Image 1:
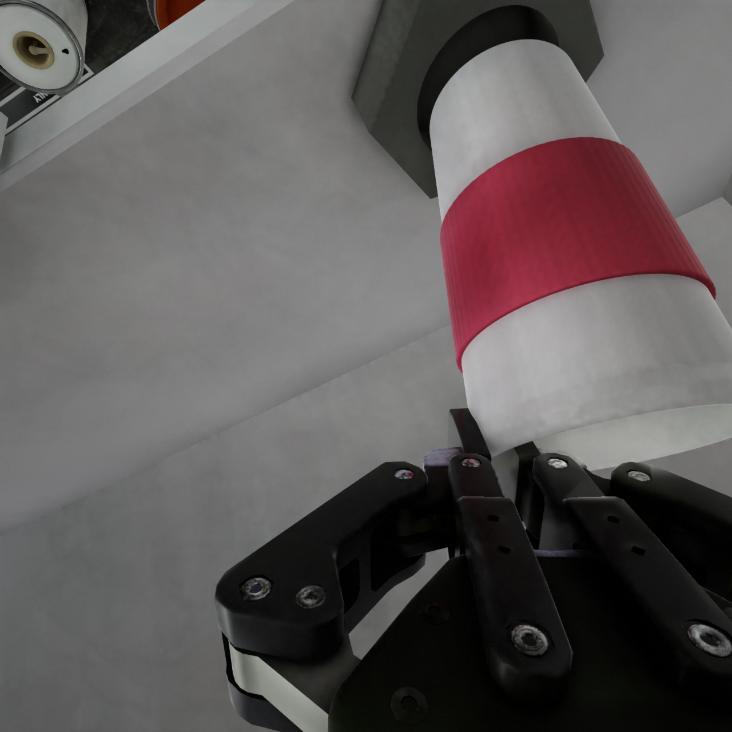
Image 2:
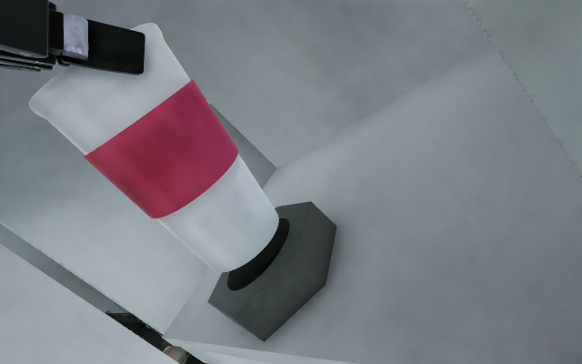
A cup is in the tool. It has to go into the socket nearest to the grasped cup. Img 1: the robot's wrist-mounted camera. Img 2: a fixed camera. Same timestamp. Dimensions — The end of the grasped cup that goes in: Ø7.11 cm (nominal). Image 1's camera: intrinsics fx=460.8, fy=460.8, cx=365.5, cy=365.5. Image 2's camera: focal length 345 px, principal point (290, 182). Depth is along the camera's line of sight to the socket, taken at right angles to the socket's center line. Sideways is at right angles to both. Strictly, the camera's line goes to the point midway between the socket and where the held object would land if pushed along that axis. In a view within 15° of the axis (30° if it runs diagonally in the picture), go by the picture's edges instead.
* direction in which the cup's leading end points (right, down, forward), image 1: [-0.11, -0.91, 0.41]
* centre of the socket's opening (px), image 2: (257, 252)
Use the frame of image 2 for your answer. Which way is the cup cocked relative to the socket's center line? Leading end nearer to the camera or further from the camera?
further
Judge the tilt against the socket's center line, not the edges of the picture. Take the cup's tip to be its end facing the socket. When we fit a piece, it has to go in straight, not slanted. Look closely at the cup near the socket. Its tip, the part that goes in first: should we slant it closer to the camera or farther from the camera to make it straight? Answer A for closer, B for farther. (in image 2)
A
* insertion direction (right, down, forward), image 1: [-0.28, -0.82, 0.50]
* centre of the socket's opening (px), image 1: (487, 94)
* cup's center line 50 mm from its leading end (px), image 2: (205, 193)
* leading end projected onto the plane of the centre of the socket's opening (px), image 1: (486, 96)
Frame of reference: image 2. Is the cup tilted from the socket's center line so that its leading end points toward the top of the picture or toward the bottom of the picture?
down
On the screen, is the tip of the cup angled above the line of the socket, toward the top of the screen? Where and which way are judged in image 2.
No
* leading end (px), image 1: (500, 114)
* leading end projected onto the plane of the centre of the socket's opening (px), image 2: (258, 251)
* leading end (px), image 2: (244, 239)
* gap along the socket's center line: 16.1 mm
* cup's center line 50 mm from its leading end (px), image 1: (527, 194)
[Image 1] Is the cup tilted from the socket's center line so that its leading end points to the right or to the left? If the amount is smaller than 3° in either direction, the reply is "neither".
right
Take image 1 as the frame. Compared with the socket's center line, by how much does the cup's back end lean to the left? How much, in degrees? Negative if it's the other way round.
12.5
